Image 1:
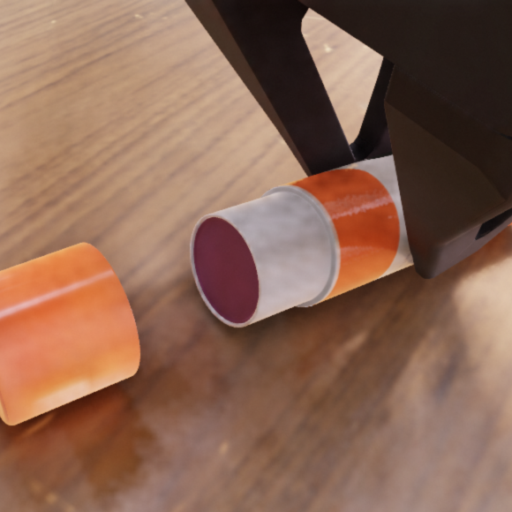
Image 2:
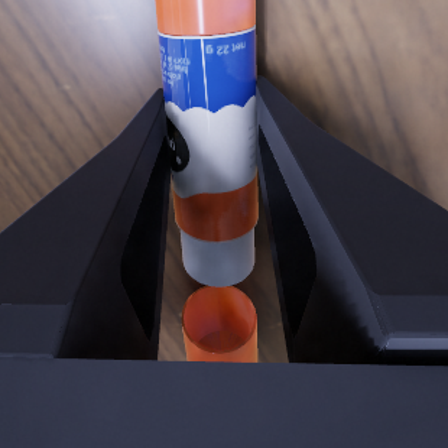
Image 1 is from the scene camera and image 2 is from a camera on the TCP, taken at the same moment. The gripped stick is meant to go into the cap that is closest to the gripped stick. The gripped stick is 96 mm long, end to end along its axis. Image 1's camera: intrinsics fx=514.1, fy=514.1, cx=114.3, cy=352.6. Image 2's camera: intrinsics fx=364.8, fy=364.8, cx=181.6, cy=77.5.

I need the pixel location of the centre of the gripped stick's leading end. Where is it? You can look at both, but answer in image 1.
(222, 272)
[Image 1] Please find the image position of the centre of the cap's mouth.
(104, 311)
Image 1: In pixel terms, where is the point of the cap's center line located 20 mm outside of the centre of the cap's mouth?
(190, 278)
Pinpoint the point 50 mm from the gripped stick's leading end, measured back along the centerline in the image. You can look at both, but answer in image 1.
(395, 210)
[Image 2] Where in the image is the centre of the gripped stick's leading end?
(218, 257)
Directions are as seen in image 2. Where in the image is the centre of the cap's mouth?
(218, 315)
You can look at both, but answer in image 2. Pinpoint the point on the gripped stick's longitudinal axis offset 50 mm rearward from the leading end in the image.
(211, 122)
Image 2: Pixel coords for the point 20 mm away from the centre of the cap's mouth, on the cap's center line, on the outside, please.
(214, 272)
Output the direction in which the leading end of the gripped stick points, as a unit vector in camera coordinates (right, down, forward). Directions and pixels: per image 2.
[0.07, 0.95, 0.30]
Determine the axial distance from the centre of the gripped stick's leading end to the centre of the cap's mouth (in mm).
27 mm
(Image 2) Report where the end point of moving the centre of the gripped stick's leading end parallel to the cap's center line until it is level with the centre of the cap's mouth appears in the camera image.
(223, 315)
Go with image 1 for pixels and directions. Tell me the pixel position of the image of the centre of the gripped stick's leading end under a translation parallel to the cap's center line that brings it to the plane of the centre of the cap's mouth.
(108, 316)
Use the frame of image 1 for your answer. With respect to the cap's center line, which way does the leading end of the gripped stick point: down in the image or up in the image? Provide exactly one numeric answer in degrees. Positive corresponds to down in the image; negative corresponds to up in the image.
-1.4
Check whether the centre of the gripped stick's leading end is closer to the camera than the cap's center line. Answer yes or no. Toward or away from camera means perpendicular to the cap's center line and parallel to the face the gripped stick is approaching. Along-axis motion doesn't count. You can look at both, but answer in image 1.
yes
